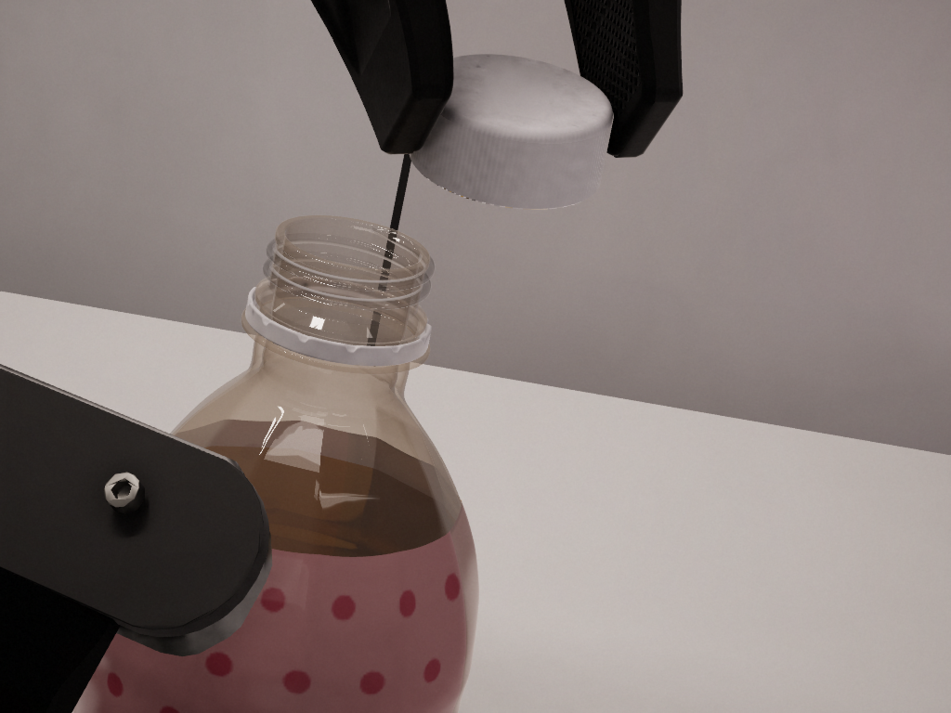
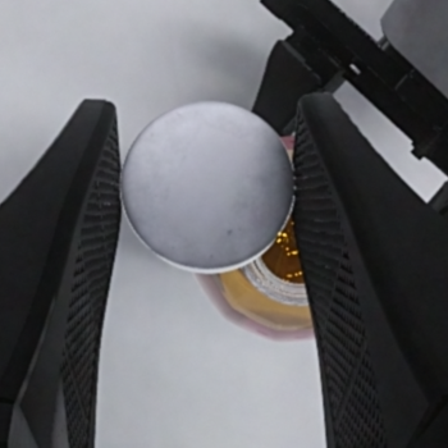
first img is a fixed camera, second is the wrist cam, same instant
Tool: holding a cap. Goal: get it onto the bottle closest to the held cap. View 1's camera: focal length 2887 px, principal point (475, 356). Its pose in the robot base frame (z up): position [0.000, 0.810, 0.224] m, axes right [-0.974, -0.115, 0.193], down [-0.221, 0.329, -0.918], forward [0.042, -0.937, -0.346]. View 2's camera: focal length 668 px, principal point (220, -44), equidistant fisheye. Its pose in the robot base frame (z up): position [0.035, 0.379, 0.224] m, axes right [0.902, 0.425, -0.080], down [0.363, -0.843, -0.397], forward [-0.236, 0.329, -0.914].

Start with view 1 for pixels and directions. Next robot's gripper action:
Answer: Tilt the cap's back end 8° further from the camera, pivoting on its leading end. Shift the cap 20.7 mm to the left and 3.0 mm further from the camera. Then guide it straight on.
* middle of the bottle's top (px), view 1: (354, 242)
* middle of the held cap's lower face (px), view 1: (504, 166)
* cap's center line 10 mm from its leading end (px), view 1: (515, 107)
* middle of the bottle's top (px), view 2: (303, 244)
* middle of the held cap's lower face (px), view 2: (208, 194)
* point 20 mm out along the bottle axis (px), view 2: (307, 247)
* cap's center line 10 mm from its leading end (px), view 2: (207, 184)
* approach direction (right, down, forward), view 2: [0.08, 0.40, 0.91]
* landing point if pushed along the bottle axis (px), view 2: (216, 198)
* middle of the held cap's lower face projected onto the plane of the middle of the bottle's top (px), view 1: (482, 274)
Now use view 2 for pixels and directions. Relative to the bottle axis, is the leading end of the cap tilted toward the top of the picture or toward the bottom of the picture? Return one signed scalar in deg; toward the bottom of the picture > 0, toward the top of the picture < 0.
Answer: 7
